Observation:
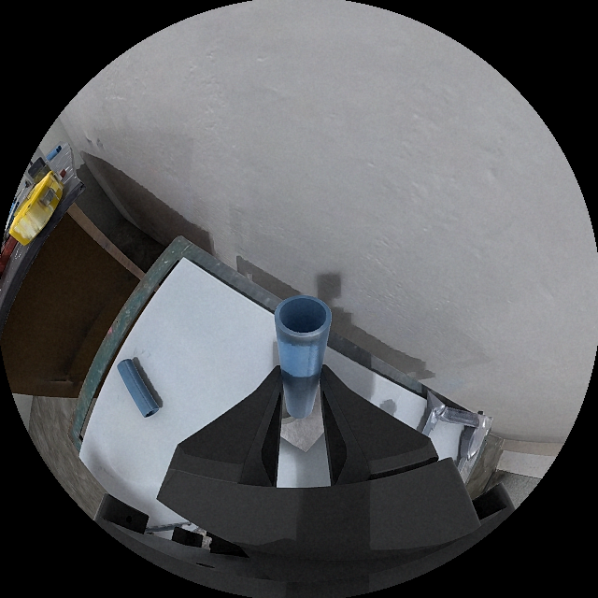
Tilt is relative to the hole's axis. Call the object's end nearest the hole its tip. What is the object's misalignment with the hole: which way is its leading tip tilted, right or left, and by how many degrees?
Right, 3 degrees
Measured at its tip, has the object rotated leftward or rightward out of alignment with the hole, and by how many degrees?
Rightward, 3°
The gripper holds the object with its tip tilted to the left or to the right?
The tip is tilted to the right.
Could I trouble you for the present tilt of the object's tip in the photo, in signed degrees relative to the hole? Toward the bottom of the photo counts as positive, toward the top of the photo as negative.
+27°
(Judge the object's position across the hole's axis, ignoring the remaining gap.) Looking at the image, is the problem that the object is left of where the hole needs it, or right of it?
It's right of it.
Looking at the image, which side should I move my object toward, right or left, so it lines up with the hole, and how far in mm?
Left, 14 mm
